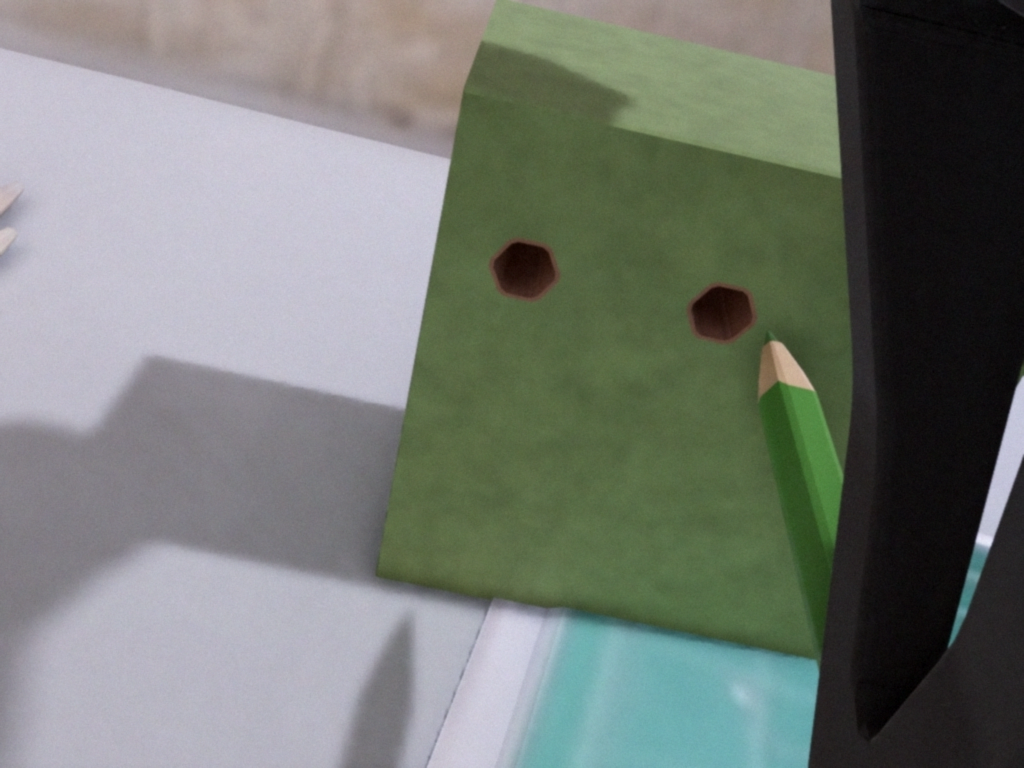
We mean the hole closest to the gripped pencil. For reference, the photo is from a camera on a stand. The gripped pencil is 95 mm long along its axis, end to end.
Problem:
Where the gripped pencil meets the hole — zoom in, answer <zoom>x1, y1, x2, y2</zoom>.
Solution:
<zoom>650, 170, 920, 440</zoom>
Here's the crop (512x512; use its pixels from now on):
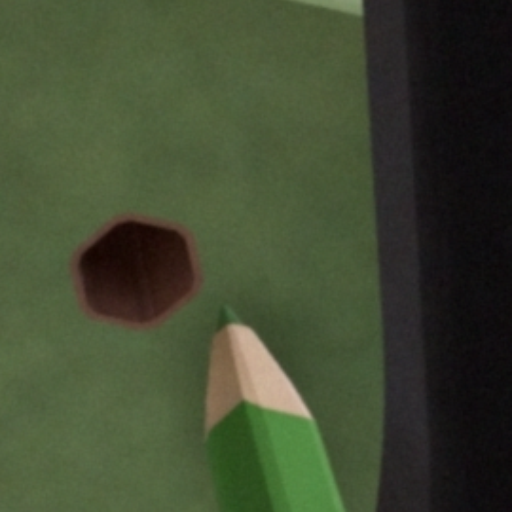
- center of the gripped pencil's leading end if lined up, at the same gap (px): [140, 293]
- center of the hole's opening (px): [136, 272]
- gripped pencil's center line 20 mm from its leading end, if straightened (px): [264, 458]
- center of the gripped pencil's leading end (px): [224, 307]
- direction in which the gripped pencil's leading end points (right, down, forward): [0.08, -0.53, 0.85]
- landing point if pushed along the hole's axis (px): [218, 285]
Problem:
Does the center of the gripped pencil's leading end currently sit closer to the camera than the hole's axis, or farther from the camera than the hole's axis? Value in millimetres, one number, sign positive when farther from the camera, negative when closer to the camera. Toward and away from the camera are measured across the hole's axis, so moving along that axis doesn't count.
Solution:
2.8
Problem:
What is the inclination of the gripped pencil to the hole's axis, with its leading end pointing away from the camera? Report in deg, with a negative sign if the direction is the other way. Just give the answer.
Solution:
1
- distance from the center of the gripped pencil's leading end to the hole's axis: 6.4 mm
